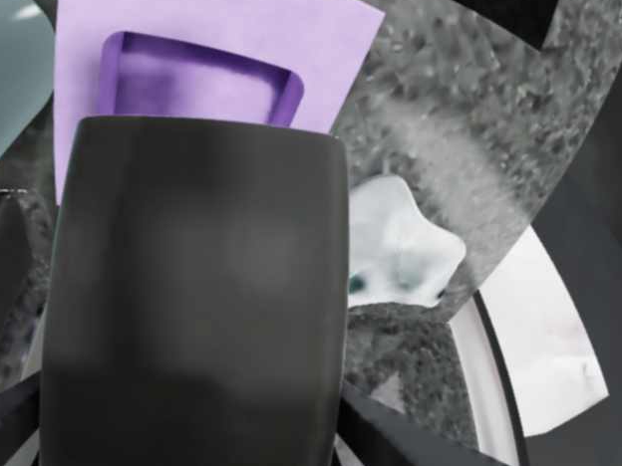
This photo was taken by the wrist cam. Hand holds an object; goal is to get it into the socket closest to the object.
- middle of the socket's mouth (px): [187, 132]
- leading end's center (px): [208, 174]
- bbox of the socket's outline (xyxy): [92, 28, 310, 218]
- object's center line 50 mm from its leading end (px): [194, 338]
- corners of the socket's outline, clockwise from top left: [104, 28], [310, 77], [249, 218], [92, 184]
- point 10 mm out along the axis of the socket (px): [184, 145]
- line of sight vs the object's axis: 66°
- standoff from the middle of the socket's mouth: 25 mm
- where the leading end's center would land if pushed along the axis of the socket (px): [212, 136]

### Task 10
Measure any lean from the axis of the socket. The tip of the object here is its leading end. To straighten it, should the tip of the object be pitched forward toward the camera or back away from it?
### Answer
The tip should be pitched back away from the camera.

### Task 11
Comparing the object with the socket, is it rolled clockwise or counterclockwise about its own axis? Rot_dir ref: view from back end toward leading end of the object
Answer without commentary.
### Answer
counterclockwise

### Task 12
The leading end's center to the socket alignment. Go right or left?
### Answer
left

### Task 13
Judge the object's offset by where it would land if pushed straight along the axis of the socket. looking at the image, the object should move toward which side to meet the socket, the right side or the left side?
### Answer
the left side
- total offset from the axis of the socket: 9 mm
